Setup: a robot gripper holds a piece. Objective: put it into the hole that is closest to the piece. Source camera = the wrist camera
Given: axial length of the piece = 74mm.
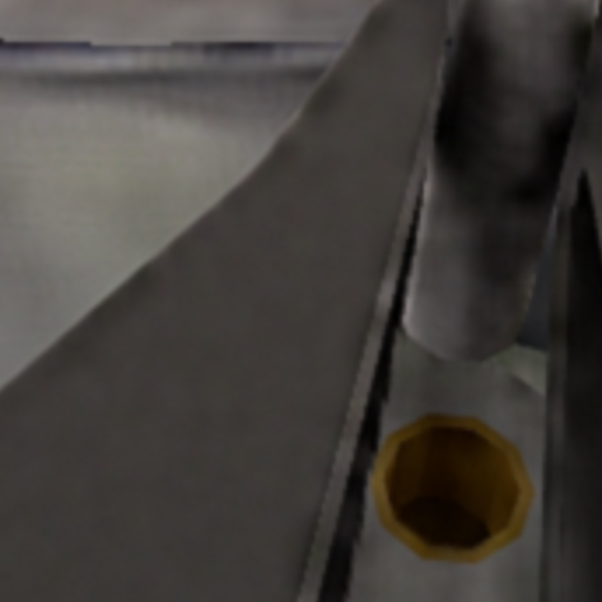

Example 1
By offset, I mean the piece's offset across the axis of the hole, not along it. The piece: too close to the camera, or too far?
Too far
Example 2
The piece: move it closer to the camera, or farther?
Closer
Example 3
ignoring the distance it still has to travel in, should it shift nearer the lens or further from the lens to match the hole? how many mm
nearer the lens, 7.6 mm
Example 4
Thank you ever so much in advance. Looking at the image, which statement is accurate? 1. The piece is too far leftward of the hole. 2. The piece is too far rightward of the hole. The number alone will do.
1
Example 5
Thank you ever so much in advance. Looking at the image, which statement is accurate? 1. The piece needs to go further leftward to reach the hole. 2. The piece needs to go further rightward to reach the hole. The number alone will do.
2
